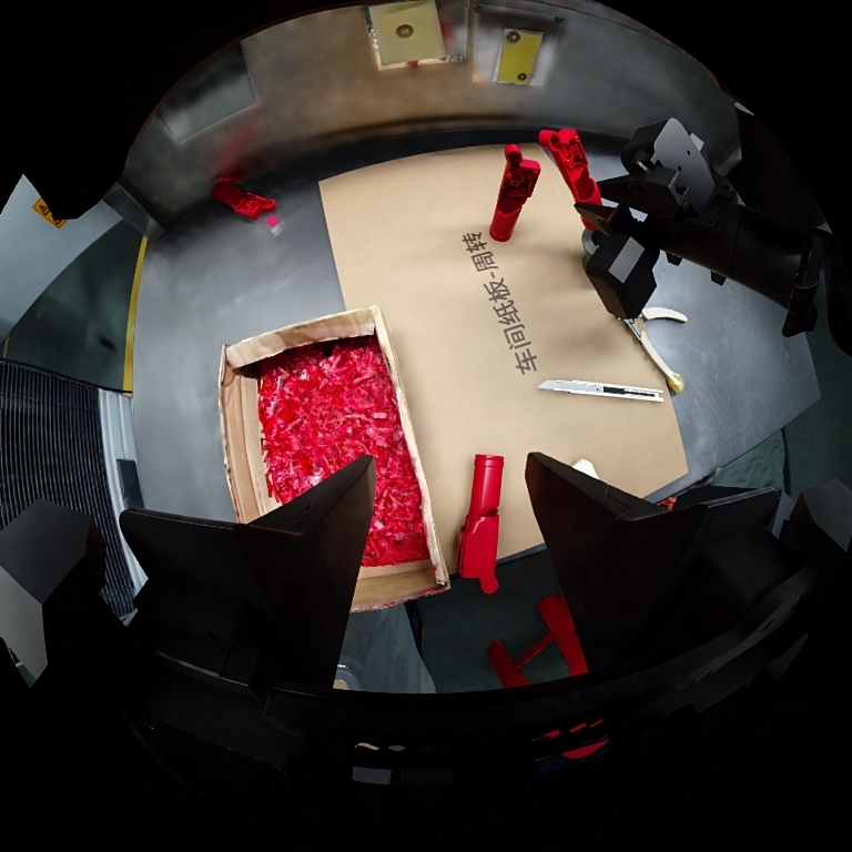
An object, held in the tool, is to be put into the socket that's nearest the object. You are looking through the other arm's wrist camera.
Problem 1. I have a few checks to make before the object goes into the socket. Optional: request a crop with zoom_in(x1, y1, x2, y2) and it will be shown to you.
zoom_in(510, 130, 650, 270)
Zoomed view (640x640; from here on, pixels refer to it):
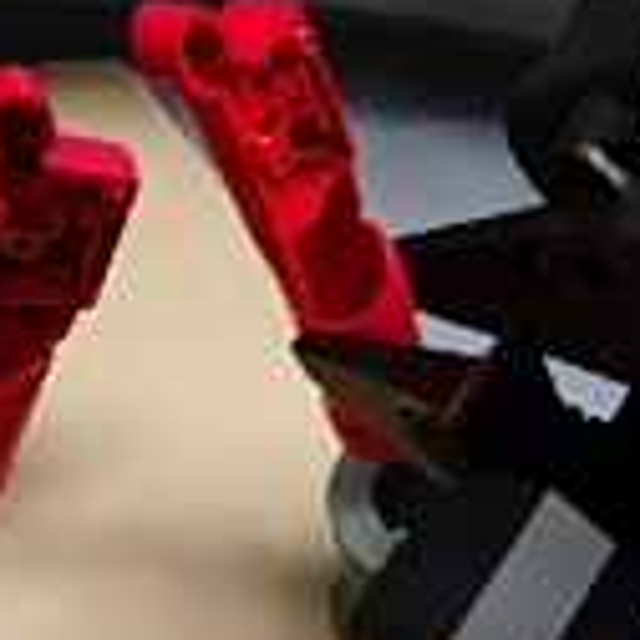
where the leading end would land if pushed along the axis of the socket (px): x=395, y=458
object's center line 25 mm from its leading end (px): x=365, y=348

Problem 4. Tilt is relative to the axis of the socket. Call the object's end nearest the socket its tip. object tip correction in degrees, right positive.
-3

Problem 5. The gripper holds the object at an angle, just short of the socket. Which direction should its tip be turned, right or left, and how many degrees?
Left, 3 degrees
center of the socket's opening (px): x=433, y=495
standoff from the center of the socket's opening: 14 mm
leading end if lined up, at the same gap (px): x=427, y=458
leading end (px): x=388, y=421

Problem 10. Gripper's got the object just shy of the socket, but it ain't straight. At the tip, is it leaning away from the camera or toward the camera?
Toward

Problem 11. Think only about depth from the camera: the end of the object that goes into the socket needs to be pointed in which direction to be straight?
Away from the camera

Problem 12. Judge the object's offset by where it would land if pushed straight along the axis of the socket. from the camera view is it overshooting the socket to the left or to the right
to the left

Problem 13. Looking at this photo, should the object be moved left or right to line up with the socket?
It should be moved right.

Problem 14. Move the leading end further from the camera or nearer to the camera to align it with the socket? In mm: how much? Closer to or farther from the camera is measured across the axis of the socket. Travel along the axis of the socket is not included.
12 mm nearer

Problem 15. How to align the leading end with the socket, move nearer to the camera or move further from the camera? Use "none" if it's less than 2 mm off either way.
nearer
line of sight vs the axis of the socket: 36 degrees
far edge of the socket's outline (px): x=424, y=446
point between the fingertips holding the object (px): x=331, y=319
